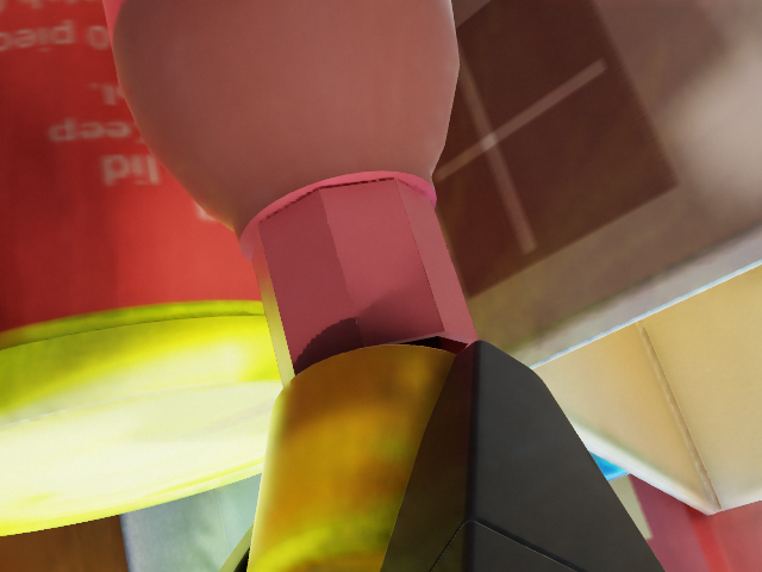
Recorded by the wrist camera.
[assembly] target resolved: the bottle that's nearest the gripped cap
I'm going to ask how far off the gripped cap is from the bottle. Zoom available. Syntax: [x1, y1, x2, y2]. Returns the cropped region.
[230, 222, 580, 572]
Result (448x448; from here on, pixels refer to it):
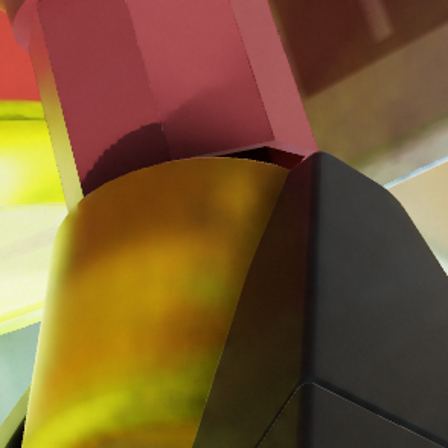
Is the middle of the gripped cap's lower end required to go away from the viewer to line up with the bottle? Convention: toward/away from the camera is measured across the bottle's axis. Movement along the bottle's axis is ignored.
Yes
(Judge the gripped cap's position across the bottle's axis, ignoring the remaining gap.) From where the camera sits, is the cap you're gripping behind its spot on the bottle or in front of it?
In front
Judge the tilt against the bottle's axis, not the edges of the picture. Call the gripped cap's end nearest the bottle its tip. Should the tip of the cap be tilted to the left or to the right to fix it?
The tip should be tilted to the left.
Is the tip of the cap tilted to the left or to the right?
The tip is tilted to the right.
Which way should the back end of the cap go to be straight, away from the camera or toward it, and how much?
Away from the camera, 27 degrees.
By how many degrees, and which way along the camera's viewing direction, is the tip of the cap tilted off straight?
27° away from the camera
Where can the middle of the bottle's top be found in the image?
(194, 191)
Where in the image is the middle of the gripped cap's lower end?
(216, 251)
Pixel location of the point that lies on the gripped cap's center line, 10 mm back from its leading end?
(215, 334)
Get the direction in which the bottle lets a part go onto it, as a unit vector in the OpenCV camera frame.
[-0.27, -0.90, 0.34]
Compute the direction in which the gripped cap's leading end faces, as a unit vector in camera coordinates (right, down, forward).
[0.03, -0.70, 0.71]
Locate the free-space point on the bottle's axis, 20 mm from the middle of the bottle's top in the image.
(246, 370)
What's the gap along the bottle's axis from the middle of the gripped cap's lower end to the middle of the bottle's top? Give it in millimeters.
7.7 mm
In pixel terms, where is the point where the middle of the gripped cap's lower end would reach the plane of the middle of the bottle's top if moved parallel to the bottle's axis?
(196, 182)
